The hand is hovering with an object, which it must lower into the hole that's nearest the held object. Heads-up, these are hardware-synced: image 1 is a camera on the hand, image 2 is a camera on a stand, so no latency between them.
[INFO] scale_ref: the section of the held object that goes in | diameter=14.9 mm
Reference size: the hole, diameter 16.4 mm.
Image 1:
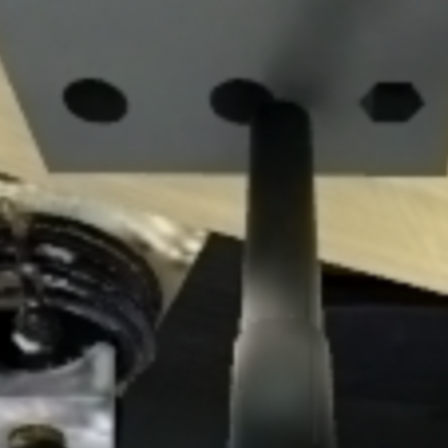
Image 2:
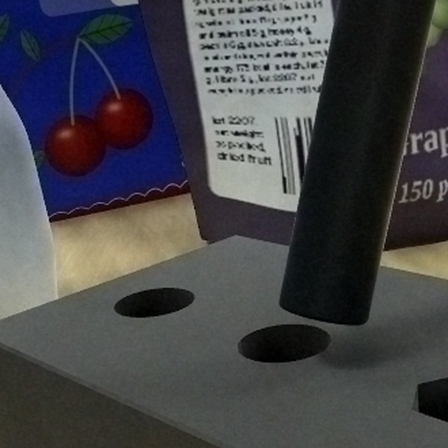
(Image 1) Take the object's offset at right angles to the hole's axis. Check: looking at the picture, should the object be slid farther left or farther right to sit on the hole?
Farther left
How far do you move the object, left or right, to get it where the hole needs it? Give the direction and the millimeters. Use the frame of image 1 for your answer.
9.9 mm left
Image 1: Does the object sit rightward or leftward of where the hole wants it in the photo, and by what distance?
Rightward, 9.9 mm
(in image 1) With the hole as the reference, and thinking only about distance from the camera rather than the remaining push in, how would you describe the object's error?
Closer to the camera than the target
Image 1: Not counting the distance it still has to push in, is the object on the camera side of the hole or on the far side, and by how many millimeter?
On the camera side, 0.9 mm.
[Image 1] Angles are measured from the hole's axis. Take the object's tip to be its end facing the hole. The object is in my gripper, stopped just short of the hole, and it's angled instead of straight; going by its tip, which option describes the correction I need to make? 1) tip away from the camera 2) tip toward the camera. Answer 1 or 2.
2
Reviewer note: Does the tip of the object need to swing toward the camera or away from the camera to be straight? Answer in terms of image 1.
The tip needs to swing 20° toward the camera.
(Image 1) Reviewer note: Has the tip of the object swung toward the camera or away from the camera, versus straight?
The tip has swung 20° away from the camera.
